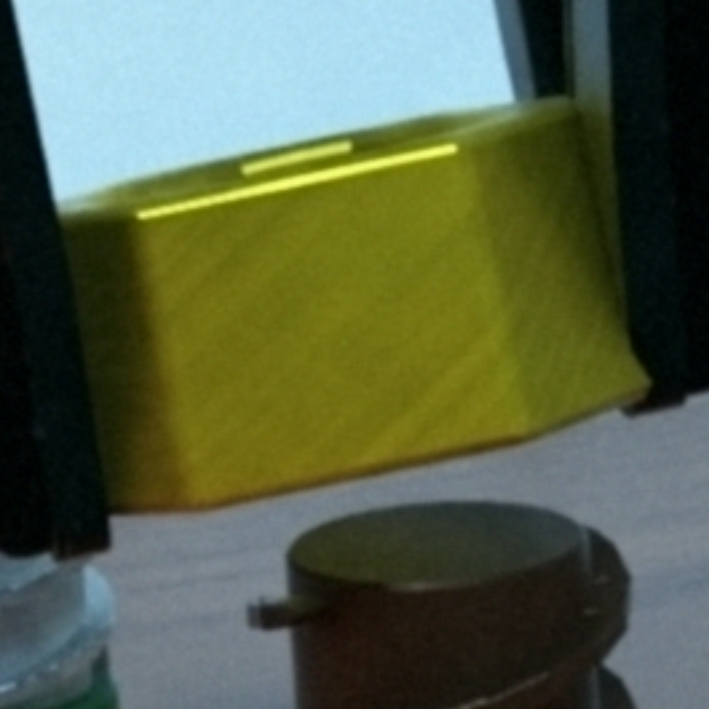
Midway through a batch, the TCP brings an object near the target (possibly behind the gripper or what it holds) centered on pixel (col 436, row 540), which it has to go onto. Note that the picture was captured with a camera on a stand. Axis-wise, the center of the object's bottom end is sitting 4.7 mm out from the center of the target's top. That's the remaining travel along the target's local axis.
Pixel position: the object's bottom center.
(357, 455)
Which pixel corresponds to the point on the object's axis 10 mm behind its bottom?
(318, 268)
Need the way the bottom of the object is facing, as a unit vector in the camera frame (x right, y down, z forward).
[0.21, 0.97, 0.12]
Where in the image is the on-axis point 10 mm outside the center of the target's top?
(425, 356)
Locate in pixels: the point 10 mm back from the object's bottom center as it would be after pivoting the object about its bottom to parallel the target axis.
(347, 270)
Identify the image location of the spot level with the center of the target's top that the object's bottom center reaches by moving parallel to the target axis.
(363, 542)
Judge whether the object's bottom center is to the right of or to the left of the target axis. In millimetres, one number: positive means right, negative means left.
-3.8
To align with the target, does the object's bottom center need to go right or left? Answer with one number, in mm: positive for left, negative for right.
-3.8
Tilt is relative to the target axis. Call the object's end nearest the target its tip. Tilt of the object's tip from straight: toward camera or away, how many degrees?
Toward, 10°
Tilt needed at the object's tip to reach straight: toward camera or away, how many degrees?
Away, 10°
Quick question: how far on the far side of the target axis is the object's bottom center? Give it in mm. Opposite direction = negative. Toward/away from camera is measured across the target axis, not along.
0.5
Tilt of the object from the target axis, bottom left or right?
Right
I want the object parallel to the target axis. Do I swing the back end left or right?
Right
